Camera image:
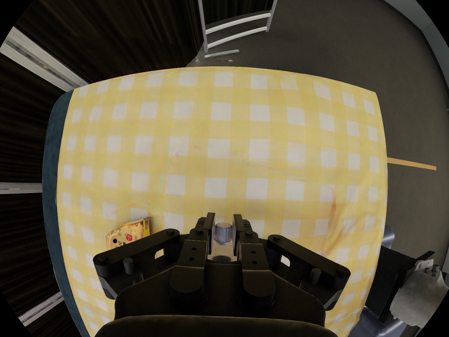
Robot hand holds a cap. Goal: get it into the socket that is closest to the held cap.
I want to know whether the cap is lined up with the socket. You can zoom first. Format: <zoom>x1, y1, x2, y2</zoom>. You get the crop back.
<zoom>180, 190, 280, 290</zoom>
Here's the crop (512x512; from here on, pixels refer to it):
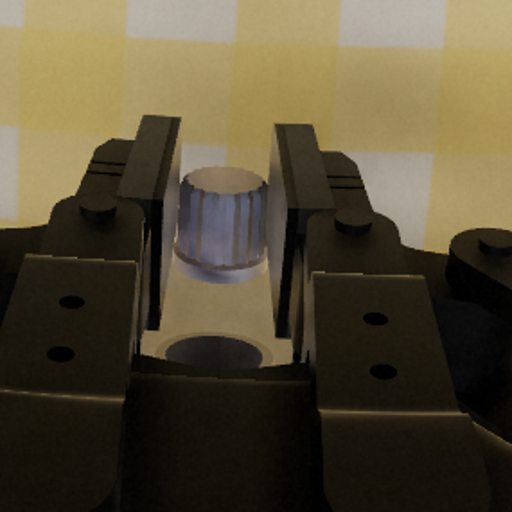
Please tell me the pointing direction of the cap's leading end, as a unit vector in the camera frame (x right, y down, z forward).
[-0.05, 1.00, 0.05]
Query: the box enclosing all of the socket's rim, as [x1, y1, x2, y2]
[165, 335, 262, 377]
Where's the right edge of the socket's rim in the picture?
(262, 357)
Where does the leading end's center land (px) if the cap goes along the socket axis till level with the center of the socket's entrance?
(215, 356)
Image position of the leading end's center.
(220, 262)
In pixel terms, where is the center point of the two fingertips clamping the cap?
(224, 186)
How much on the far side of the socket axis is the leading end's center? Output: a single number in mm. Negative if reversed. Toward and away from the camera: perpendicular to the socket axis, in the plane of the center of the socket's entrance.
-0.4
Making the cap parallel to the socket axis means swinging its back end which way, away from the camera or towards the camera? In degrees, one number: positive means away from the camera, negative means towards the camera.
6.2
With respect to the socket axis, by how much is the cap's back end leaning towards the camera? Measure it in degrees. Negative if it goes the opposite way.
6.2
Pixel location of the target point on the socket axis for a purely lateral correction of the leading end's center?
(218, 261)
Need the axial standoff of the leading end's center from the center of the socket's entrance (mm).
19.4 mm
